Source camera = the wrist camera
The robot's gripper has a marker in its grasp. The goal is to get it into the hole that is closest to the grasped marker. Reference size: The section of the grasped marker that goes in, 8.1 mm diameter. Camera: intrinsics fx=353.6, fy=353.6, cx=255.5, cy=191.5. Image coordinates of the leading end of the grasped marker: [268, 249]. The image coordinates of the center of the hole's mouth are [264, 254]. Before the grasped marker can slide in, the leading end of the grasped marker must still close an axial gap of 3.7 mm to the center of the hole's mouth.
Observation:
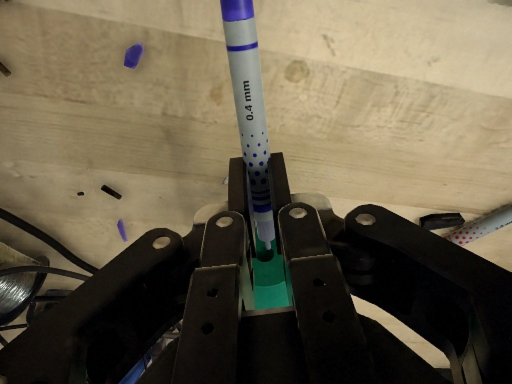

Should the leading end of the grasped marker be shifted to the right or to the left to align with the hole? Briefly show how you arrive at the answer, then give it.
Leading end at [268, 249], hole at [264, 254]
Gap along the axis ≈ 3.7 mm
Pushed straight in, it lands at [269, 253]
Its miss has a component of 4.2 px to the right
Scale that way ≈ 2.09 px/mm
Offset = 4.2 / 2.09 = 2.0 mm
Final answer: Left
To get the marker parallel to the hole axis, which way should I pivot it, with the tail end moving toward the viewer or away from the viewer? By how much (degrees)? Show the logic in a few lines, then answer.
Leading end at [268, 249]
50 mm back along its center line: [256, 154]
If it were straight, that would be at [261, 168]
The difference has a component of 16.1 px away from the viewer
At about 1.66 px/mm, that's 16.1 / 1.66 = 9.7 mm
Its tail end leans asin(9.7 / 50) = 11° that way, so its leading end points toward the viewer
Final answer: Toward, 11°
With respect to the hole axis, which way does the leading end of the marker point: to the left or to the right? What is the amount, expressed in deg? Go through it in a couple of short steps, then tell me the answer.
Leading end at [268, 249]
50 mm back along its center line: [256, 154]
If it were straight, that would be at [261, 168]
The difference has a component of 3.4 px to the left
At about 2.61 px/mm, that's 3.4 / 2.61 = 1.3 mm
Its tail end leans asin(1.3 / 50) = 1° that way, so its leading end points to the right
Final answer: Right, 1°
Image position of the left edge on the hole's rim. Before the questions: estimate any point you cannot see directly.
[255, 255]
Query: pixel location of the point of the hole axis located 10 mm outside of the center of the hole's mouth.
[263, 241]
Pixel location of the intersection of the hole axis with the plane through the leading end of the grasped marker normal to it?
[264, 249]
